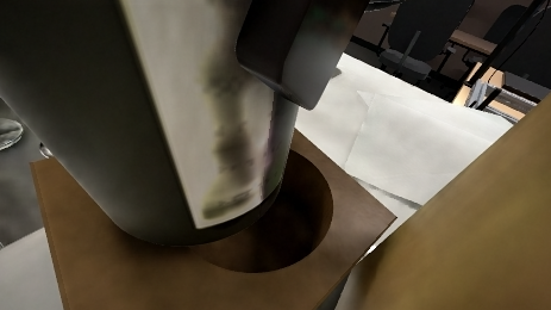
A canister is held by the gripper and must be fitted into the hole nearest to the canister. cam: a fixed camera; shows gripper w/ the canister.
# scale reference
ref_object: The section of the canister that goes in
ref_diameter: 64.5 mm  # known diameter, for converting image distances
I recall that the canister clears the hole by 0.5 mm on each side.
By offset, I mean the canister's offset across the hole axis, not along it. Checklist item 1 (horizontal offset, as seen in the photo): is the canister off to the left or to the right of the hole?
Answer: Left
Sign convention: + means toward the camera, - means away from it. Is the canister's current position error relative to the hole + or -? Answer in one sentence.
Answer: The error is -.
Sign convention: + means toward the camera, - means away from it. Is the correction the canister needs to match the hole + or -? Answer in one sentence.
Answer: The correction is +.
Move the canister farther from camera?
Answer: No
